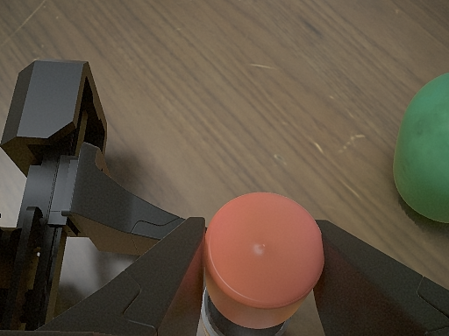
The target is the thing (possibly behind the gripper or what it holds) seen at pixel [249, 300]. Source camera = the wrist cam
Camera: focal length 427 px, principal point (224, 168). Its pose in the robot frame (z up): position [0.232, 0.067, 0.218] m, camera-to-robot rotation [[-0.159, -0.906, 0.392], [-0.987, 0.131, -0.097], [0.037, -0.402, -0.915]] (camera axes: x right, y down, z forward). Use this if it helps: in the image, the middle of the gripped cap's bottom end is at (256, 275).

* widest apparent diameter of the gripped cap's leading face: 103 px
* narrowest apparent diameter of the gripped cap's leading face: 99 px
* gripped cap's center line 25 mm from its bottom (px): (264, 244)
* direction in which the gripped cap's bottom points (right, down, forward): [-0.01, 0.49, 0.87]
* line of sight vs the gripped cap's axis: 16.0 deg
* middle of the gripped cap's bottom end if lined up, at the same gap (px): (250, 298)
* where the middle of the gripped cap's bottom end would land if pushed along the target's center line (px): (254, 278)
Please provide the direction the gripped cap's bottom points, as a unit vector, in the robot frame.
[-0.10, -0.01, -0.99]
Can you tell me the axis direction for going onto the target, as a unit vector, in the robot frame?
[0.00, 0.00, -1.00]
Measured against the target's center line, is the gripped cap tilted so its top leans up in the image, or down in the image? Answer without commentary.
up
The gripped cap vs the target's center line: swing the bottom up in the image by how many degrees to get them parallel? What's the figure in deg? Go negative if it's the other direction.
5.7
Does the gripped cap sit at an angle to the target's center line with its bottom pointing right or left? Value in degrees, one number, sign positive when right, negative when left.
1.3
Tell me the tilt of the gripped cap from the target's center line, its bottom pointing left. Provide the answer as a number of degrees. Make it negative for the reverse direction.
-1.3
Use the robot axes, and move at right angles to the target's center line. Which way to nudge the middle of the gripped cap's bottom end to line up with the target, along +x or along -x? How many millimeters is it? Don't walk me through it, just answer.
-x, 5.6 mm
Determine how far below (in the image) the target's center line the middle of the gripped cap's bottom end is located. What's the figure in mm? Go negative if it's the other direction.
-5.9
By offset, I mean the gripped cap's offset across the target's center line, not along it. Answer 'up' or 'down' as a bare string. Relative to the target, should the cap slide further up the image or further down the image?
down
